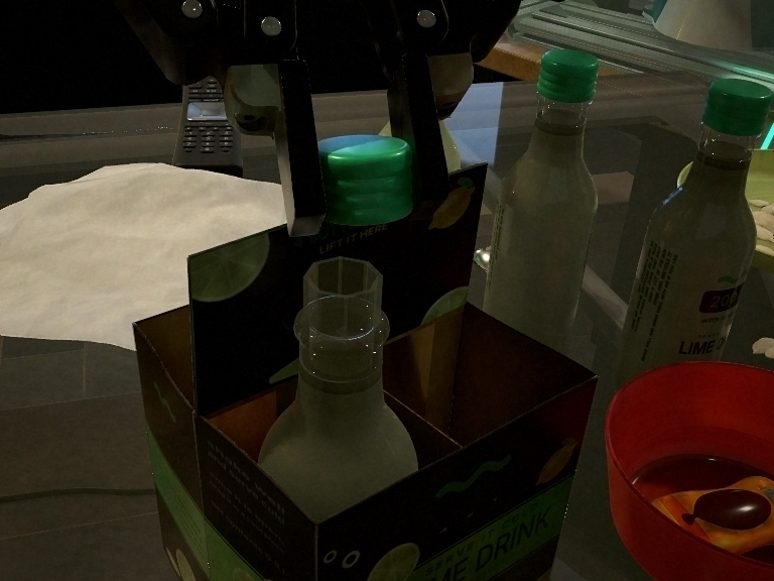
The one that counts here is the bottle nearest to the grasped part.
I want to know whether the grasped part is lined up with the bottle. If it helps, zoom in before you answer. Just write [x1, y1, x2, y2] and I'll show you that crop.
[270, 100, 520, 350]
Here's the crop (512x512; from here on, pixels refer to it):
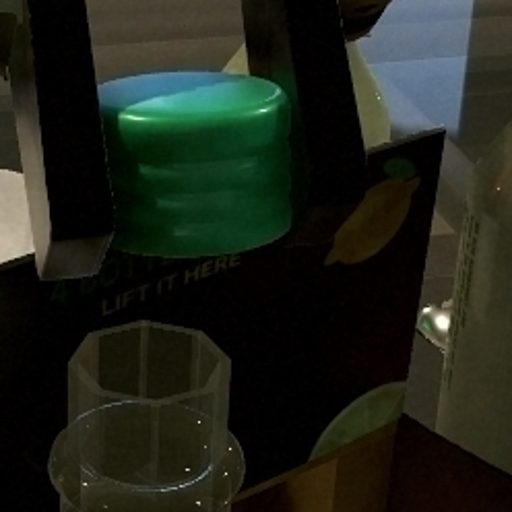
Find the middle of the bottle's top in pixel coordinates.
[149, 361]
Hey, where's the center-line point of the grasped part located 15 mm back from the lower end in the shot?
[185, 107]
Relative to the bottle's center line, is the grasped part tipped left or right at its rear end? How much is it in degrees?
Left, 3.7°
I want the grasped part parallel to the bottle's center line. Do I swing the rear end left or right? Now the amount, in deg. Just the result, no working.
Right, 3.7°
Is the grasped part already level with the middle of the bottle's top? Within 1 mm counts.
No
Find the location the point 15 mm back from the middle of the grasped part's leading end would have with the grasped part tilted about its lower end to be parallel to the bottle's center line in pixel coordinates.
[193, 114]
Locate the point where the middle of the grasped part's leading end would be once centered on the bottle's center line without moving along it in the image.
[153, 240]
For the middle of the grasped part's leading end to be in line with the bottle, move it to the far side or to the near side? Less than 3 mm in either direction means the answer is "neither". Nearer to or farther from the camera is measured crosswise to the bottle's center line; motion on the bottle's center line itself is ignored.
Near side
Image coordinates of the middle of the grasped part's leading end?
[188, 227]
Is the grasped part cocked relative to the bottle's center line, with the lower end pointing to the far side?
No
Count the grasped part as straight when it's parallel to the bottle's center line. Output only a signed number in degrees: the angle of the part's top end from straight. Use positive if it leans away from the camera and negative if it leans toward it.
10.6
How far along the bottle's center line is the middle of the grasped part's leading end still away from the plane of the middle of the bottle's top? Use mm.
17.3 mm
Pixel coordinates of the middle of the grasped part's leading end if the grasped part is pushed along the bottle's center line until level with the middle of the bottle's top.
[184, 347]
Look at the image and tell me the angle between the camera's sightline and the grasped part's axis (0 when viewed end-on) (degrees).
73.0°
